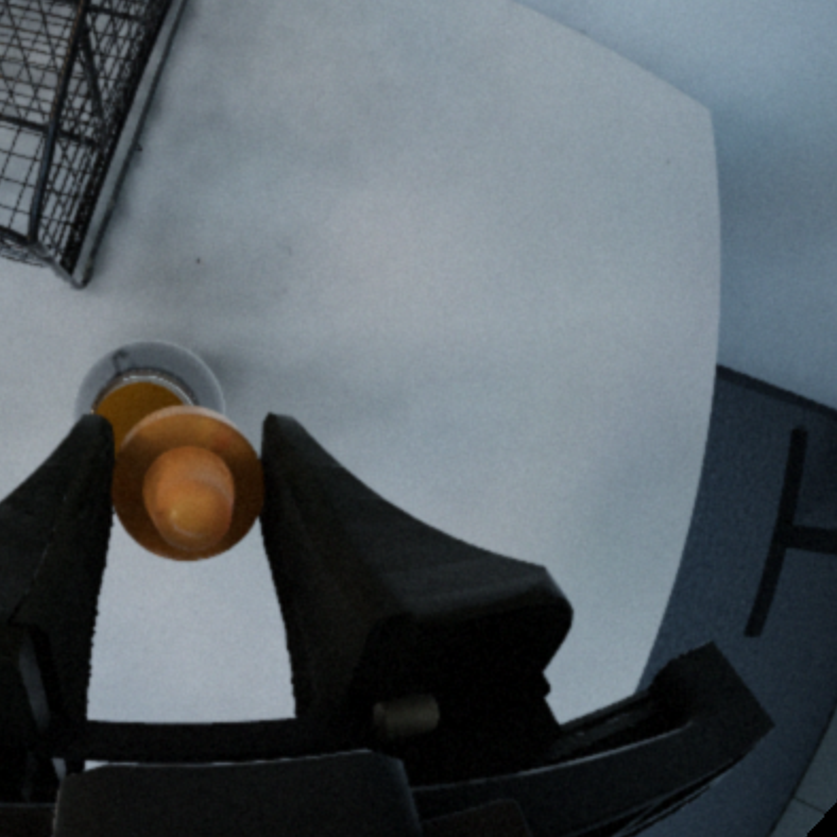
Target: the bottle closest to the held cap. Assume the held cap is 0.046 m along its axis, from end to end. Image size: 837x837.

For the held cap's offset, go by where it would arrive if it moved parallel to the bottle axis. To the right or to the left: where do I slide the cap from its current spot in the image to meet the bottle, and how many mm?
To the left, 10.0 mm
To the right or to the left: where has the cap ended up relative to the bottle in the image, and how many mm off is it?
To the right, 10.0 mm
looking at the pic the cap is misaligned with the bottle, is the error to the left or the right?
to the right
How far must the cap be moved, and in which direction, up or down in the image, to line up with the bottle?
8.1 mm up
